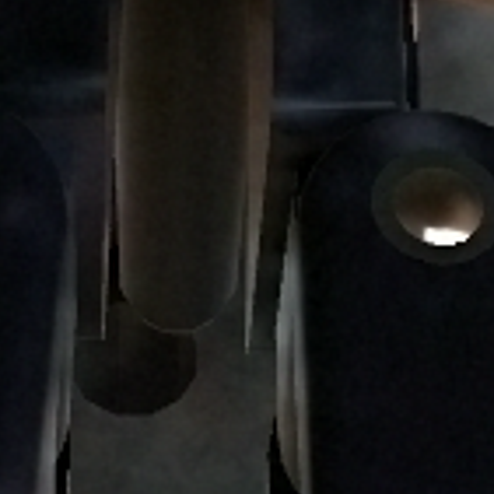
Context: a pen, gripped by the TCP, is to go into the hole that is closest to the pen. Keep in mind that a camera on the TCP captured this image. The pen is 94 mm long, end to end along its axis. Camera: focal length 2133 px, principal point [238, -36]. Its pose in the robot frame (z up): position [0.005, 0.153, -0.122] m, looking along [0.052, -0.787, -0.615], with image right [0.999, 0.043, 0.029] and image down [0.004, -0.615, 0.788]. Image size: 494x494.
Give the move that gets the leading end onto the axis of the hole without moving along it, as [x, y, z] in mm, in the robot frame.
[-4.2, 0.0, 2.4]
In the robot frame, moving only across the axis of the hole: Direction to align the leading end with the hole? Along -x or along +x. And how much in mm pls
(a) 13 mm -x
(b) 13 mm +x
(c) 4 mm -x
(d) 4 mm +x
c
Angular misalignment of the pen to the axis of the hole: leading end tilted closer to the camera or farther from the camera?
farther
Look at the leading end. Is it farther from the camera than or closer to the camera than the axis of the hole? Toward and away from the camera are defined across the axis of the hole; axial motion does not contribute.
farther
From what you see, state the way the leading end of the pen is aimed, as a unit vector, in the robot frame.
[0.01, -0.99, -0.13]
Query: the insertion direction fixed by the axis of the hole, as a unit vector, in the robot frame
[0.00, -1.00, 0.00]
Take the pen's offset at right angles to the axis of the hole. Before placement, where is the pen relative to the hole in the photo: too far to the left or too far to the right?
It's too far to the right.
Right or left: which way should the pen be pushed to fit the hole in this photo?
It should be pushed to the left.
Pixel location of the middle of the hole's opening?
[133, 357]
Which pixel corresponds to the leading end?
[177, 290]
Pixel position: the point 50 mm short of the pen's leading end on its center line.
[185, 36]
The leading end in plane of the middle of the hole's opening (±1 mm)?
no
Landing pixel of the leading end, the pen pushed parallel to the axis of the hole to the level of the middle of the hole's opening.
[175, 335]
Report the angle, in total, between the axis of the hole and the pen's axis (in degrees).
7°
